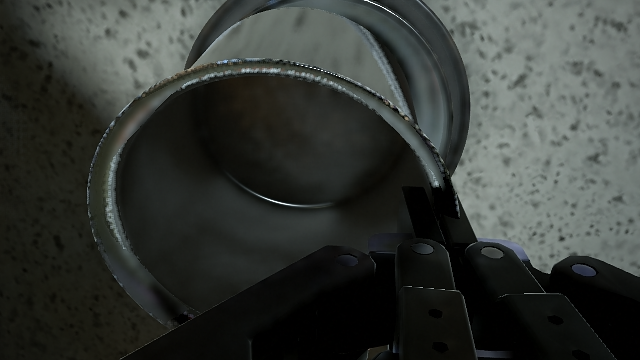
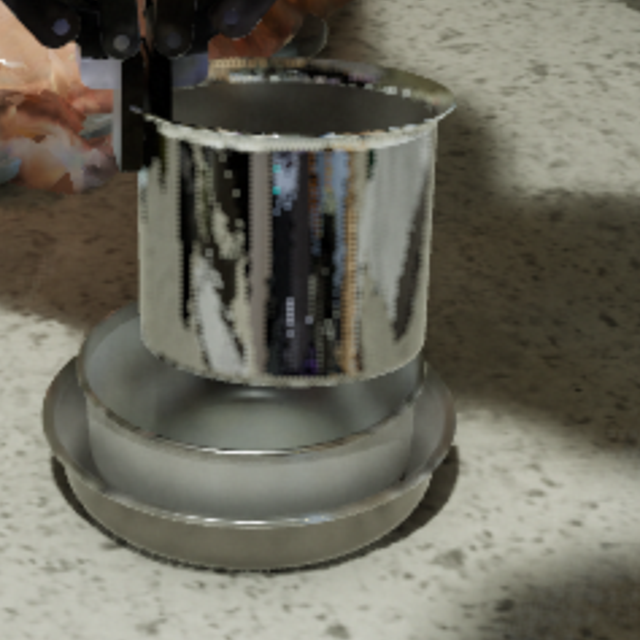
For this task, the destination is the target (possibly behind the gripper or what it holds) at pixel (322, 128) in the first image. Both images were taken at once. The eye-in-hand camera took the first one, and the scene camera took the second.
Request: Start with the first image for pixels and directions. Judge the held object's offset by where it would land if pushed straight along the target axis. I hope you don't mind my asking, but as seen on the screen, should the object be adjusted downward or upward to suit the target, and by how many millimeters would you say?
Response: Downward, 7.5 mm
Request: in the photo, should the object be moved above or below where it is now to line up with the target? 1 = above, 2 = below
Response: 2
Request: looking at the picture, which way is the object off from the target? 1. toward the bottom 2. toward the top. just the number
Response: 2
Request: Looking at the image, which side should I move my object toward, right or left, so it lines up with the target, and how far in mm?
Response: Right, 8.4 mm
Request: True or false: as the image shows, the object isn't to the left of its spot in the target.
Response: False
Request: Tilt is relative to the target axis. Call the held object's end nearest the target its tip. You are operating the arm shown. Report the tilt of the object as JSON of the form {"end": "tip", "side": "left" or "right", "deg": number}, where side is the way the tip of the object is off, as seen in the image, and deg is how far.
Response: {"end": "tip", "side": "right", "deg": 3}
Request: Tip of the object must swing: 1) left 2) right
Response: 1
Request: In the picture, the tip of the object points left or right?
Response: right
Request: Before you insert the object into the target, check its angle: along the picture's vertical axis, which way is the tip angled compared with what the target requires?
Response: Up
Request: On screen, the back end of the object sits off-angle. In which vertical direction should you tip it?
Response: Up
